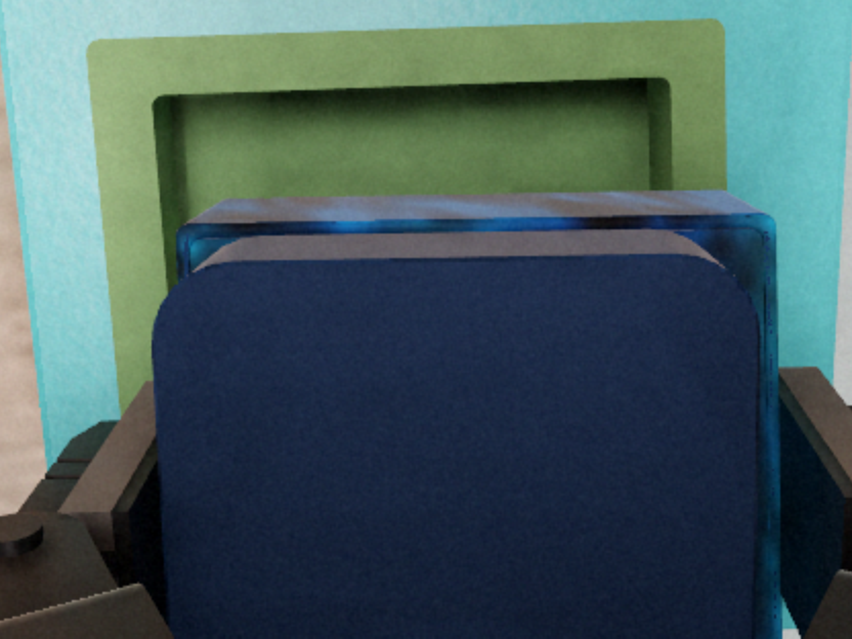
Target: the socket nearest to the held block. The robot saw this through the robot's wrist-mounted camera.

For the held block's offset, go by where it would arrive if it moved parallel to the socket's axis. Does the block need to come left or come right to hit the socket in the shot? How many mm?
Left, 4.4 mm
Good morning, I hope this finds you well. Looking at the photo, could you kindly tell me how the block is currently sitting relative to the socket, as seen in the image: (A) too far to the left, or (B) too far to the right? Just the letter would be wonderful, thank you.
B
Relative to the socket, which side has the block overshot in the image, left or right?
Right
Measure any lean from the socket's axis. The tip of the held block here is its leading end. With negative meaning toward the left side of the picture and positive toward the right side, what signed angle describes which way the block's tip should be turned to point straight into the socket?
-3°
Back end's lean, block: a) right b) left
b
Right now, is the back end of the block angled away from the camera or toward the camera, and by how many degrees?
Toward the camera, 6 degrees
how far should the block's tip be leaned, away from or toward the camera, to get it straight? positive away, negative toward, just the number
-6°
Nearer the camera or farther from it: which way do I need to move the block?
Nearer the camera.
